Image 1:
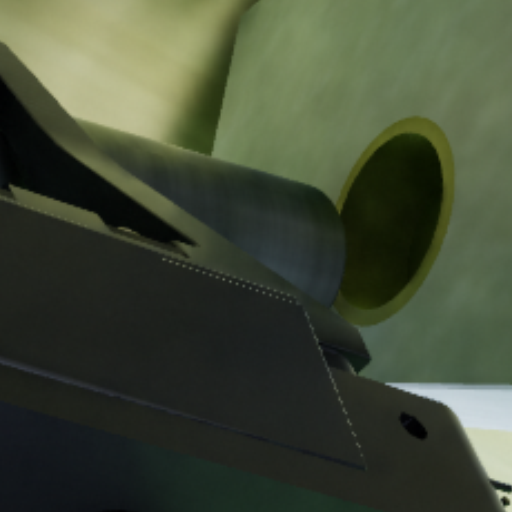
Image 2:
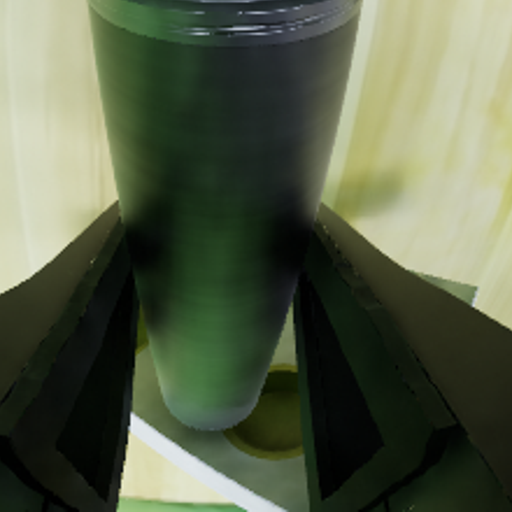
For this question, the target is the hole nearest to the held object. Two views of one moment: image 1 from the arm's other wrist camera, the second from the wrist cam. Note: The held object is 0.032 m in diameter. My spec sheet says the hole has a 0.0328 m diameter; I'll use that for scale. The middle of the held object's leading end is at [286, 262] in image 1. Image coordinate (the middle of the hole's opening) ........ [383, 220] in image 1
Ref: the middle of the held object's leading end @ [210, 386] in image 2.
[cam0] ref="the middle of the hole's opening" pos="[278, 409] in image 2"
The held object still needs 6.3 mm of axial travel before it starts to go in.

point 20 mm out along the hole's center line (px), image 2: [276, 378]
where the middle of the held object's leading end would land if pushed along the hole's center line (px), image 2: [213, 395]
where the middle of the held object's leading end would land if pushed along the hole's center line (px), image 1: [316, 271]
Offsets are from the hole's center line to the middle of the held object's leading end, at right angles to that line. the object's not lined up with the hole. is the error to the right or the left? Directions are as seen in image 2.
to the left
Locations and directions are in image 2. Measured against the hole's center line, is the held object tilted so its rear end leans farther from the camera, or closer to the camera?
closer
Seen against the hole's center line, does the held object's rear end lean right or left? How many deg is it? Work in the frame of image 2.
right, 7°
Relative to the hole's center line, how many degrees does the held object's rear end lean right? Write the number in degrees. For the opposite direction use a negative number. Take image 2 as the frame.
7
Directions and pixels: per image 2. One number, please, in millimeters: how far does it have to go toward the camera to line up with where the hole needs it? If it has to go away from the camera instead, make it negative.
+10.0 mm
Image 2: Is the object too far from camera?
Yes
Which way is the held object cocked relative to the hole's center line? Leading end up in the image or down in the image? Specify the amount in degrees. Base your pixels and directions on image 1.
up, 2°
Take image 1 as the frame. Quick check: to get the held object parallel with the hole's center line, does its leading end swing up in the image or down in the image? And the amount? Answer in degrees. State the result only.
down, 2°
